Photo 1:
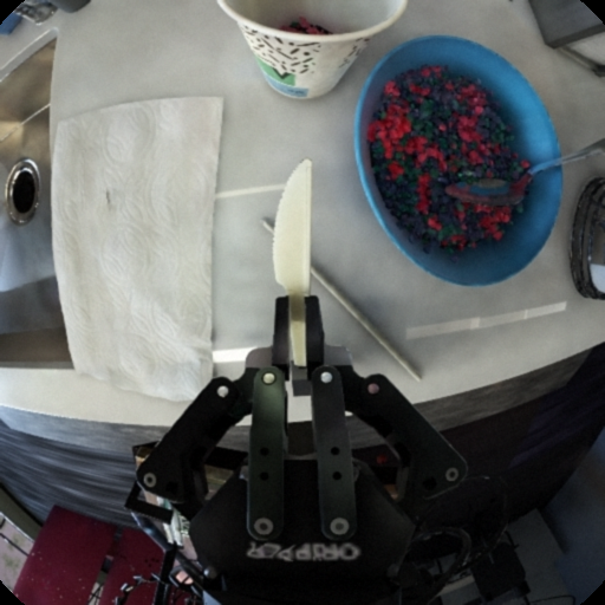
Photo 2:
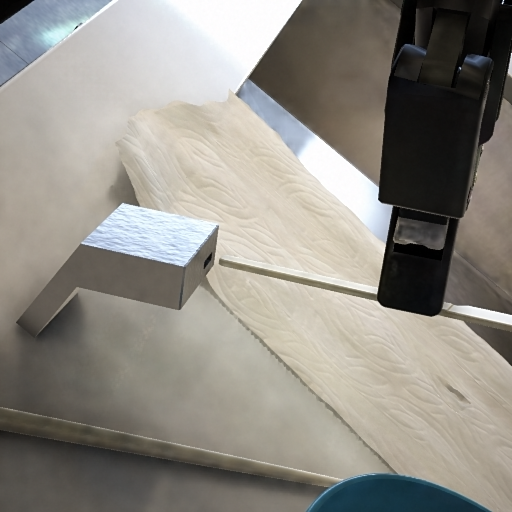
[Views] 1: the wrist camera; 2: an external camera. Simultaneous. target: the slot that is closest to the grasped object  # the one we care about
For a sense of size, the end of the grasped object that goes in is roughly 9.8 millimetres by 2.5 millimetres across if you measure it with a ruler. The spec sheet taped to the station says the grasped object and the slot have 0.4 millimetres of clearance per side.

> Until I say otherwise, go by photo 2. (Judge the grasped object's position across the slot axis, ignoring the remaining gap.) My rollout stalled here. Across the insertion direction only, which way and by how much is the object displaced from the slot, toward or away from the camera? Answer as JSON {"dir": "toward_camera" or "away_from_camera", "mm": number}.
{"dir": "away_from_camera", "mm": 3.2}
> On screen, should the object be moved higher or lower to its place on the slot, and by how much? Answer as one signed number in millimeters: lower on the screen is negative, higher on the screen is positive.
-1.3 mm
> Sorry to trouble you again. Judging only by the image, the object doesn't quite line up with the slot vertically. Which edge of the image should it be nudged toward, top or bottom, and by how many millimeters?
Bottom, 1.3 mm
